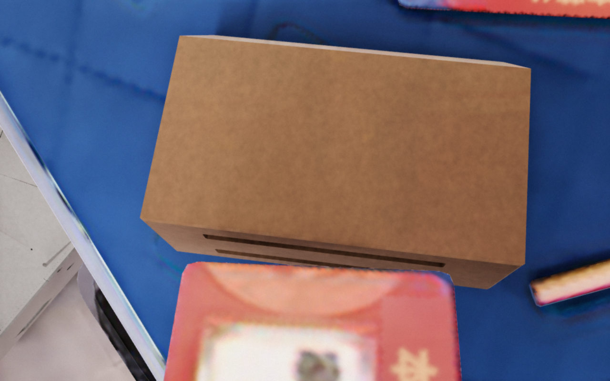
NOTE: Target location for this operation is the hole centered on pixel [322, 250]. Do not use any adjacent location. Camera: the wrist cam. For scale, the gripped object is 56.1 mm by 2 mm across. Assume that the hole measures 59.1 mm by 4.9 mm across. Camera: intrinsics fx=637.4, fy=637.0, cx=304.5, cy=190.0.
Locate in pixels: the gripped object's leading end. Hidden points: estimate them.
(317, 267)

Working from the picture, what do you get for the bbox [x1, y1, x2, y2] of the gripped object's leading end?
[187, 260, 449, 274]

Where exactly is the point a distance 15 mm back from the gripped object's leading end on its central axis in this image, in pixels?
(314, 336)

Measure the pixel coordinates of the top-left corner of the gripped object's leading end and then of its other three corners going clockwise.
(187, 260), (449, 270), (447, 274), (189, 264)

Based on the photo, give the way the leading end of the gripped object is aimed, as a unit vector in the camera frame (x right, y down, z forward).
[0.05, -0.83, 0.55]

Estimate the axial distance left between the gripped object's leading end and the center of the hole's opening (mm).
8

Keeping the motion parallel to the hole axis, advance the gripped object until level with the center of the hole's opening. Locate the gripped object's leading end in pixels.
(322, 230)

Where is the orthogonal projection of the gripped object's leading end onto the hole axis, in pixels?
(318, 283)

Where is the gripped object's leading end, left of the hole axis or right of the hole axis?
left

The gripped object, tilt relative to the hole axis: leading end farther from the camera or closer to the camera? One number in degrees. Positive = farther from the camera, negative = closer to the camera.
+16

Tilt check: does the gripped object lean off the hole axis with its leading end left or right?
left

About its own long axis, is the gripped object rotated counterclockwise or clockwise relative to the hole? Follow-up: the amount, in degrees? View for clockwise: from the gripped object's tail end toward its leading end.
0°

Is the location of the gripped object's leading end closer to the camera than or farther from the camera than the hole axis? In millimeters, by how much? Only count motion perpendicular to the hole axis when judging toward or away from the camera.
20 mm closer

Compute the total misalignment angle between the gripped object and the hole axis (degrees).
17
